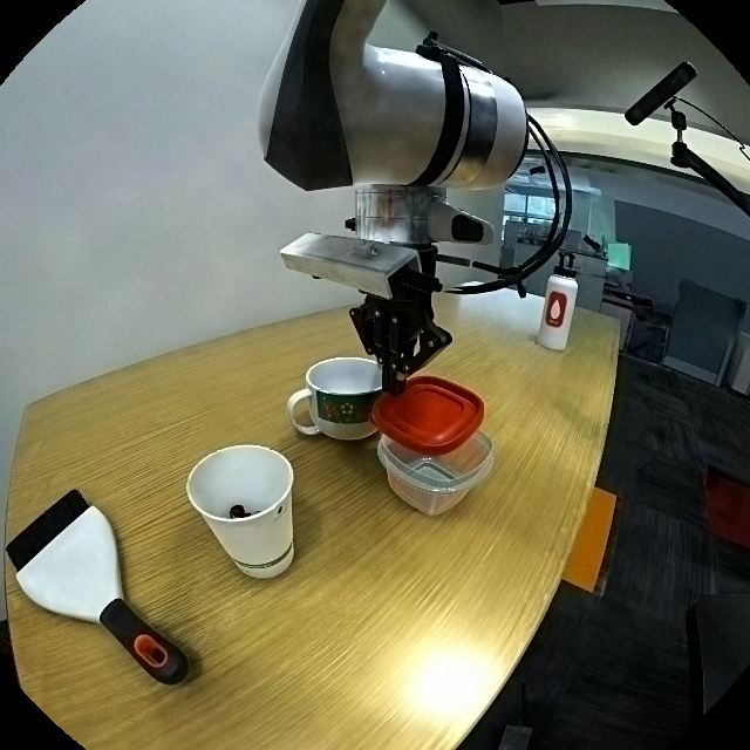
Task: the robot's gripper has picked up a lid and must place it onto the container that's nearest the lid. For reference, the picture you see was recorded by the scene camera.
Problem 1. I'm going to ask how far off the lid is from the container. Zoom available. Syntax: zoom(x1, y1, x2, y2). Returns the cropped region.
zoom(290, 320, 510, 540)
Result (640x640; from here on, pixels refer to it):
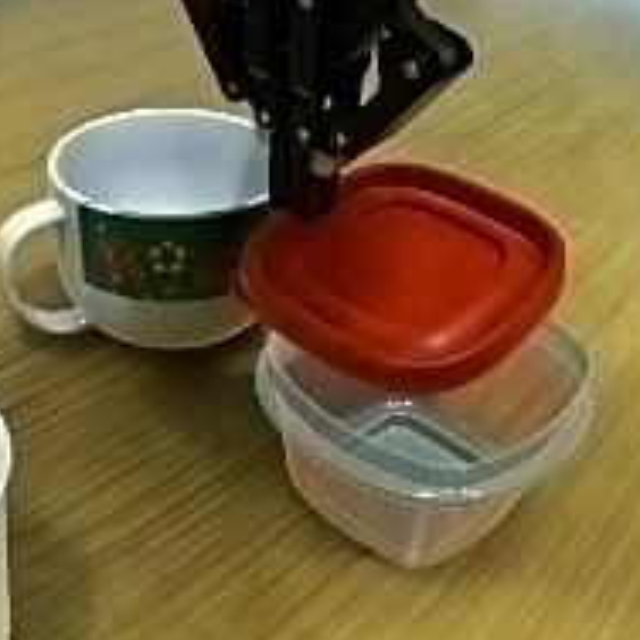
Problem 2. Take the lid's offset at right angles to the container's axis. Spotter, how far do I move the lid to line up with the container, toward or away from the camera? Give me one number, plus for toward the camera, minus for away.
+30.3 mm
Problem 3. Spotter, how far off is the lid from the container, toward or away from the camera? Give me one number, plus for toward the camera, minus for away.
-30.3 mm
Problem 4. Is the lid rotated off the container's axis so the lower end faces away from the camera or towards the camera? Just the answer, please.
Away
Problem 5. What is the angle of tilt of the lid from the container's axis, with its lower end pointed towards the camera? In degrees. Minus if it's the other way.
-8.4
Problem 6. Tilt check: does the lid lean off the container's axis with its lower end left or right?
Right
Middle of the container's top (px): [434, 351]
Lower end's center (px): [399, 275]
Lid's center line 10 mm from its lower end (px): [400, 255]
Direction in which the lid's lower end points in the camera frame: [0.07, 0.84, 0.55]
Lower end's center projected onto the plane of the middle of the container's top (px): [396, 300]
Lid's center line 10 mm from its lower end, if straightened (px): [402, 253]
